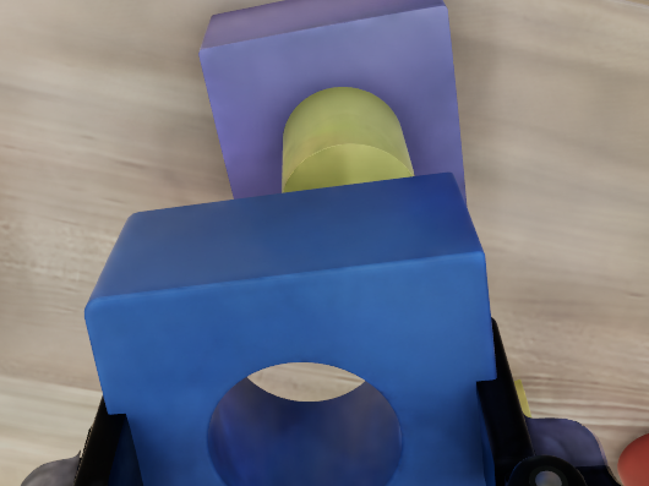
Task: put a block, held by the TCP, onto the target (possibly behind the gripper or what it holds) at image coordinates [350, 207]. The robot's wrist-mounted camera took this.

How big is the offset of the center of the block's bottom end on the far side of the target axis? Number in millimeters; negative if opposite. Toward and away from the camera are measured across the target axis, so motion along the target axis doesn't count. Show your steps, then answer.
Leading end at (308, 335), target at (350, 207)
Gap along the axis ≈ 37.4 mm
Pushed straight on, it lands at (307, 251)
Its miss has a component of 40.6 px farther from the camera
Scale that way ≈ 3.1 px/mm
Offset = 40.6 / 3.1 = 13.1 mm
Answer: 13.1
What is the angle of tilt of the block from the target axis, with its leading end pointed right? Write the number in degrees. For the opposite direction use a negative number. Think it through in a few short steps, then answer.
Leading end at (308, 335)
30 mm back along its center line: (306, 418)
If it were straight, that would be at (310, 427)
The difference has a component of 3.4 px left
At about 4.85 px/mm, that's 3.4 / 4.85 = 0.7 mm
Its back end leans asin(0.7 / 30) = 1° that way, so its leading end points right
Answer: 1
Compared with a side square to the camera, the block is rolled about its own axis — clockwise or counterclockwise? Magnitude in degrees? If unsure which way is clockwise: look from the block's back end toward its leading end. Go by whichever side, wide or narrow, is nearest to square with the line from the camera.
10° counterclockwise
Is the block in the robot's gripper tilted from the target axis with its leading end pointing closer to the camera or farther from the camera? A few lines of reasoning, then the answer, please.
If it were straight, the block would be seen about 38° from end-on
It's seen about 34° from end-on
Its back end leans 38 - 34 = 4° closer to the camera, so its leading end points farther from the camera
Answer: Farther
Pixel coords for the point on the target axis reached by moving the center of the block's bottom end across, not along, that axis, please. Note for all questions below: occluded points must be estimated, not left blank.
(359, 287)
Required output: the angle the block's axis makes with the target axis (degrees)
5
